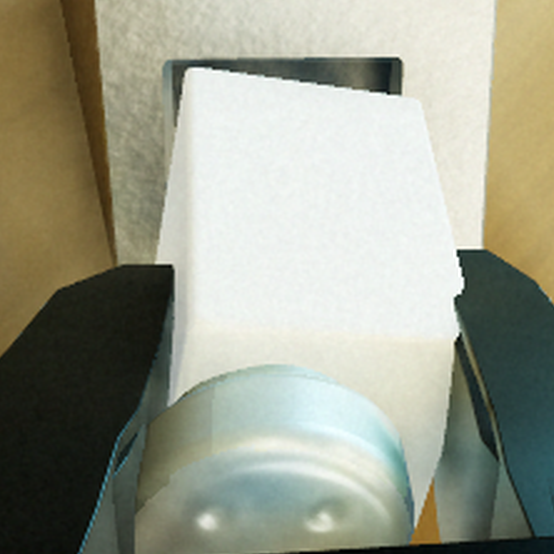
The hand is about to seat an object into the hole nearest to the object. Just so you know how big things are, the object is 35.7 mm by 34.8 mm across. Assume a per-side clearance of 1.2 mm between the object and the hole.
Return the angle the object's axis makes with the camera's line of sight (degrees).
30°
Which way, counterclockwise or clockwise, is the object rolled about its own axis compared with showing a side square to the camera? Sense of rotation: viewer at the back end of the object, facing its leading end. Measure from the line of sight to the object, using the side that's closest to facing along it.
clockwise
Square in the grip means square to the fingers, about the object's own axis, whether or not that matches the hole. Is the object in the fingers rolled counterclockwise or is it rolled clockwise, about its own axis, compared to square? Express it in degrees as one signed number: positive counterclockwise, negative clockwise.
-9
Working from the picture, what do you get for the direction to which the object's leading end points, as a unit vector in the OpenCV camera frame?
[-0.18, -0.44, 0.88]
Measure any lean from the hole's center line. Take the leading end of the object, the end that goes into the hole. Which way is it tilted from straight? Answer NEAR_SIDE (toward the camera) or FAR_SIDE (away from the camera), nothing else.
NEAR_SIDE
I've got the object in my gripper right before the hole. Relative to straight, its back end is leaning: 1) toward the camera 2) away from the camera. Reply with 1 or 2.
2
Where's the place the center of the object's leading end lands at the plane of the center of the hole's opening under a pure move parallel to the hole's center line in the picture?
[285, 168]
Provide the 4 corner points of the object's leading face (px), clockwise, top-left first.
[180, 62], [421, 96], [375, 283], [156, 264]
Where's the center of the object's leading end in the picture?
[286, 182]
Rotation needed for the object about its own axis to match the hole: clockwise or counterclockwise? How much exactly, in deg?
counterclockwise, 10°
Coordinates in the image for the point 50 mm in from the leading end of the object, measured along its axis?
[300, 417]
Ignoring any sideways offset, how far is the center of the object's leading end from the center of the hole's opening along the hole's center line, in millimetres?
5.8 mm
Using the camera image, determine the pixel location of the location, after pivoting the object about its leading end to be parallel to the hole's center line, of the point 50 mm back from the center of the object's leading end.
[298, 363]
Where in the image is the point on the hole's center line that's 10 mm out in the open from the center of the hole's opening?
[286, 193]
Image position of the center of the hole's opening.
[285, 169]
